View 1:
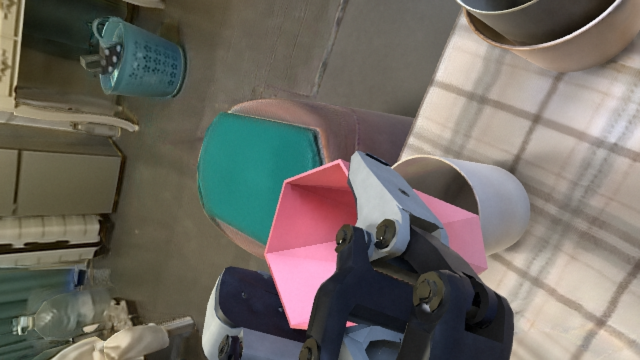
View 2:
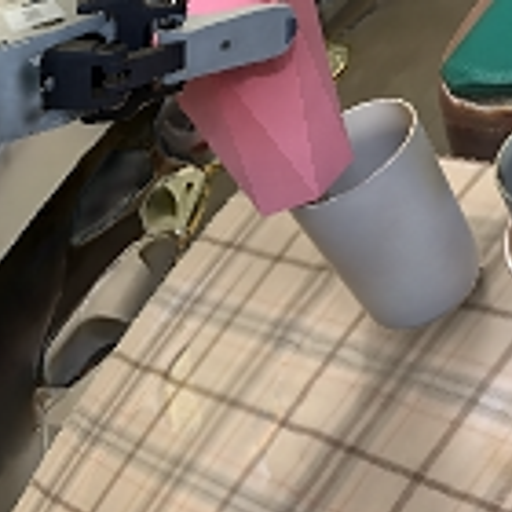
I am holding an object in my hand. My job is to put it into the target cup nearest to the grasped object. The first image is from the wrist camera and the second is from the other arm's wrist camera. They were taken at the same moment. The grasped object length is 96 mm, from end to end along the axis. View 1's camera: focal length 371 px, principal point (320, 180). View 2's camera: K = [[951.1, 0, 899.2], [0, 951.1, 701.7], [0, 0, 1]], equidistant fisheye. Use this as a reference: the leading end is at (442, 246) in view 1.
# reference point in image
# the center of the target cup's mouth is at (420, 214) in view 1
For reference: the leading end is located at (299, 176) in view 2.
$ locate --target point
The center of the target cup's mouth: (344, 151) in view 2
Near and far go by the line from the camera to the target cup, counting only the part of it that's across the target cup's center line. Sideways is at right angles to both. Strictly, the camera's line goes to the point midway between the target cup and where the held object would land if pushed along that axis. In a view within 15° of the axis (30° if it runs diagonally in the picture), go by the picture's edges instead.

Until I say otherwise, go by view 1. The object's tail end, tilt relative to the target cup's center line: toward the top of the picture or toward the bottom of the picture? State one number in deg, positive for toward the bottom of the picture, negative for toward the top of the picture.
-6
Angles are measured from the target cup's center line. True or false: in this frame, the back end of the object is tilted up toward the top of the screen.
True
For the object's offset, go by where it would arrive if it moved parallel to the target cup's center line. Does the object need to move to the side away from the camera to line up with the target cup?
Yes
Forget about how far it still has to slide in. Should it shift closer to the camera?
No
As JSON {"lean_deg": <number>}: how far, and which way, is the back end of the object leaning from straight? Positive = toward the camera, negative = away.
{"lean_deg": -3}
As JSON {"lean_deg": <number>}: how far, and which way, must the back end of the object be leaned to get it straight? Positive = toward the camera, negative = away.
{"lean_deg": 3}
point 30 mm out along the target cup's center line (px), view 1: (393, 216)
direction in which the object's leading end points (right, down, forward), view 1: [0.75, 0.12, 0.65]
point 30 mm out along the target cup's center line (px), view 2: (317, 105)
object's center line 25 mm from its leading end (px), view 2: (280, 135)
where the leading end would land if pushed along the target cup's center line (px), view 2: (303, 183)
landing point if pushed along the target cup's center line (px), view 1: (446, 245)
